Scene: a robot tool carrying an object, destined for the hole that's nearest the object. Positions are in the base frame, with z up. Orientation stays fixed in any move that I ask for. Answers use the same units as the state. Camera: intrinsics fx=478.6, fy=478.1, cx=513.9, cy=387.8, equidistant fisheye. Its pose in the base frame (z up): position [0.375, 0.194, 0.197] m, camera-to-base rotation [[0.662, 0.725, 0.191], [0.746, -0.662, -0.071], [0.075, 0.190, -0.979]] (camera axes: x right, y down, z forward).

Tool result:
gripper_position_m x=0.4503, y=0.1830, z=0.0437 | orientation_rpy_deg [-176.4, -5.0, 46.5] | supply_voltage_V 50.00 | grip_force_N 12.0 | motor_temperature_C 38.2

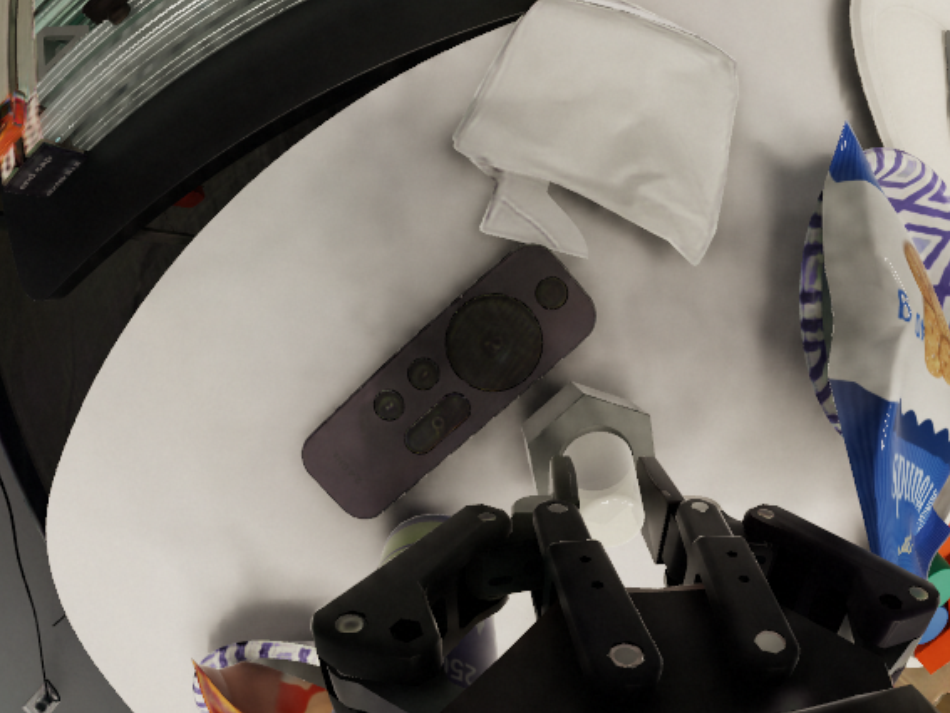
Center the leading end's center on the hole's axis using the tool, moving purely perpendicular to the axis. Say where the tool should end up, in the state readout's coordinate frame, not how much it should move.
x=0.4531, y=0.1821, z=0.0437
